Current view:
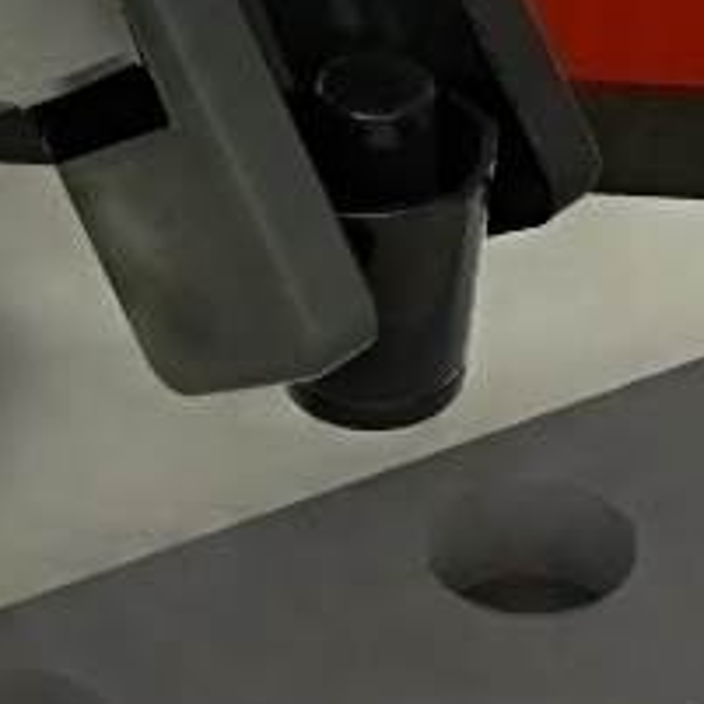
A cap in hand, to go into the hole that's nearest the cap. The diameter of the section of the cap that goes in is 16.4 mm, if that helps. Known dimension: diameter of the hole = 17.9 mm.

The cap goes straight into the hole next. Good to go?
Not yet. Tilt the cap's upper end 5.1° farther from the camera, pivoting on its lower end. Shift the cap 12.8 mm right and 2.0 mm farther from the camera. Then push it straight in.
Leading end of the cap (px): (372, 372)
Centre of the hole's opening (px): (531, 545)
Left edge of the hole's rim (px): (422, 546)
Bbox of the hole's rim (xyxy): [423, 480, 638, 613]
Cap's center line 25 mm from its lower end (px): (375, 115)
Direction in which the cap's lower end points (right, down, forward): [-0.04, 0.76, 0.64]
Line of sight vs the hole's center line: 51.6°
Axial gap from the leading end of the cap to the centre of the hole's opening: 19.2 mm
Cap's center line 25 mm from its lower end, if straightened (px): (367, 98)
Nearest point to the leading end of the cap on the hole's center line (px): (534, 356)
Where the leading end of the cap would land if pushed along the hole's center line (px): (376, 561)
